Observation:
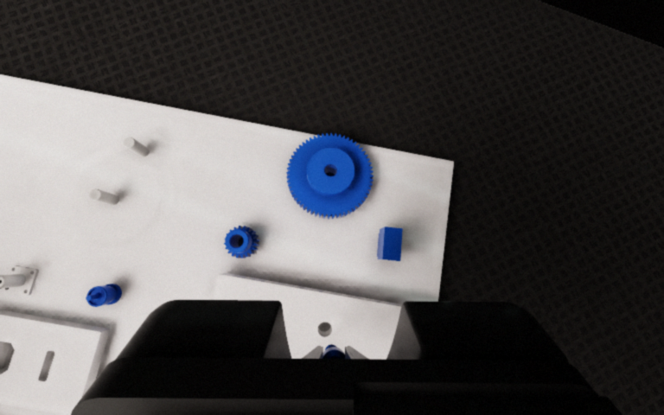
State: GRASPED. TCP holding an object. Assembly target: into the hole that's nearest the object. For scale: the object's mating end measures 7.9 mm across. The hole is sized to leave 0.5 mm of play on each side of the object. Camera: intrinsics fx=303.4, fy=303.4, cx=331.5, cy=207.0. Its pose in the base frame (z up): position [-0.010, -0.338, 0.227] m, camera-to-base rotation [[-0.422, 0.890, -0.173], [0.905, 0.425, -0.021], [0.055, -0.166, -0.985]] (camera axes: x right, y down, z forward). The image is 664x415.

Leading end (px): x=331, y=351
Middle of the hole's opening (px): x=324, y=329
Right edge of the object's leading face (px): x=338, y=351
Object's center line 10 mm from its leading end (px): x=332, y=355
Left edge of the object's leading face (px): x=324, y=352
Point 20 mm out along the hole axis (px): x=326, y=337
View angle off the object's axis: 11°
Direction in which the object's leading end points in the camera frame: [-0.05, 0.26, 0.97]
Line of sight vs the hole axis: 12°

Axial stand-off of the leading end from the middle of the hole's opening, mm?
Hard to tell when looking along the axis: probably 24 to 46 mm. A look from the side would help.
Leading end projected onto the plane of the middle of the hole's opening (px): x=329, y=339

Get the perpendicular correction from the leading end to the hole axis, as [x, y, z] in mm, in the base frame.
[-4.3, -5.1, 0.0]

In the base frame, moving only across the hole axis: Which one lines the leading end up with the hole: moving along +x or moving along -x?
-x

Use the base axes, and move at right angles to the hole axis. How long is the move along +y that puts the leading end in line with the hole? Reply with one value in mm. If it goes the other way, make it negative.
-5.1

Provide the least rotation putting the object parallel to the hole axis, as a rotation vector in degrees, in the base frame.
[-2, 5, 0]

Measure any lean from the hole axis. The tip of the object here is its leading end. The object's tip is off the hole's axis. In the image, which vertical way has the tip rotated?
Down

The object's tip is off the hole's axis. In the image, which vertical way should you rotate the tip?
Up

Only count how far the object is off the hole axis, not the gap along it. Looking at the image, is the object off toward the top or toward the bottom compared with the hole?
It's off toward the bottom of the image.

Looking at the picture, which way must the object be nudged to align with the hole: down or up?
Up
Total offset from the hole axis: 6.7 mm
